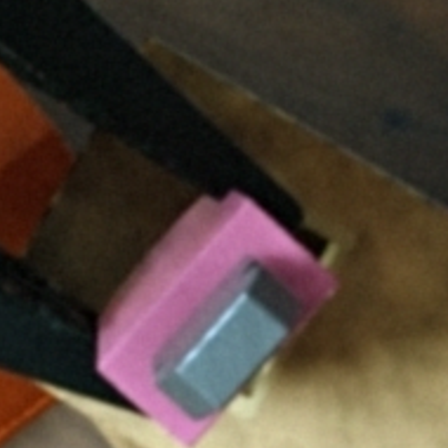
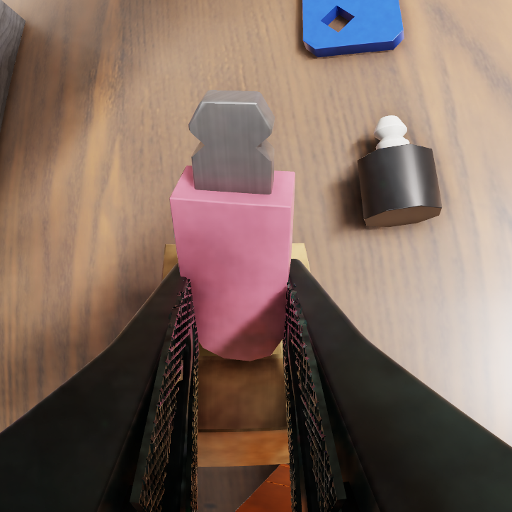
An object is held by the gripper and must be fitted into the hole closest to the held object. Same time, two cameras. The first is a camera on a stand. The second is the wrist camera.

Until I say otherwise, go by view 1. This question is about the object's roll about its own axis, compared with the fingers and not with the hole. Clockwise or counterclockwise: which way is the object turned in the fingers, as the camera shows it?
clockwise
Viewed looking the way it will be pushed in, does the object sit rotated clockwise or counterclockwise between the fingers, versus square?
clockwise
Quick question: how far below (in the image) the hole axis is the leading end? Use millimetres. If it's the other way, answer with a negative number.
-3.4
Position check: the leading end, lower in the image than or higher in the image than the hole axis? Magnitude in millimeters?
3.4 mm higher
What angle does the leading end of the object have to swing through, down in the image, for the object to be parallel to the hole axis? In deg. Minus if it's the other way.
0.3
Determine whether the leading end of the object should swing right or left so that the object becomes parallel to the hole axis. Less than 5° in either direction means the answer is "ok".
Right
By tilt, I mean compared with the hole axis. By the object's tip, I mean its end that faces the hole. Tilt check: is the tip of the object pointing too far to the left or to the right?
left
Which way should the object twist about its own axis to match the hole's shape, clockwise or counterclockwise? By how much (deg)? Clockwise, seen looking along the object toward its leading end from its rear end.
11.8° counterclockwise
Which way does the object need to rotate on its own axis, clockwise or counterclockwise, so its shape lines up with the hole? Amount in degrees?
11.8° counterclockwise
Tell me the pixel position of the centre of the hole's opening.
(250, 297)
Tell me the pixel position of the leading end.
(193, 275)
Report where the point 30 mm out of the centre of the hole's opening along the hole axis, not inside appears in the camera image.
(241, 330)
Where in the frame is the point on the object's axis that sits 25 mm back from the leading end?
(206, 301)
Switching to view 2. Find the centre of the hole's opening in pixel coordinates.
(237, 335)
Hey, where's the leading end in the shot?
(240, 341)
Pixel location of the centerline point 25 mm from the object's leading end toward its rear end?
(237, 262)
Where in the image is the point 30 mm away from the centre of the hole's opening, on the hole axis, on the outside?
(241, 257)
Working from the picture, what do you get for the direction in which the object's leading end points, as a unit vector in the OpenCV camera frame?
[0.03, 0.89, 0.46]
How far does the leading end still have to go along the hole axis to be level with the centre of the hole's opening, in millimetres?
8.5 mm
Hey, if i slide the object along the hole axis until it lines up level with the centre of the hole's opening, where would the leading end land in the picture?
(239, 359)
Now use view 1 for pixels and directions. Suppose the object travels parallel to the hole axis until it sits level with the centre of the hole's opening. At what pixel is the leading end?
(198, 268)
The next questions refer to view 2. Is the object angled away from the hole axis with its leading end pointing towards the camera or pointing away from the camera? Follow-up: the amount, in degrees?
5.6° towards
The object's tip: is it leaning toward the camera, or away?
toward
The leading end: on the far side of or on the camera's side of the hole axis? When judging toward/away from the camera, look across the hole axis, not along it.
Camera's side
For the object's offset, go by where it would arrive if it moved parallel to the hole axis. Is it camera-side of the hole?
Yes.
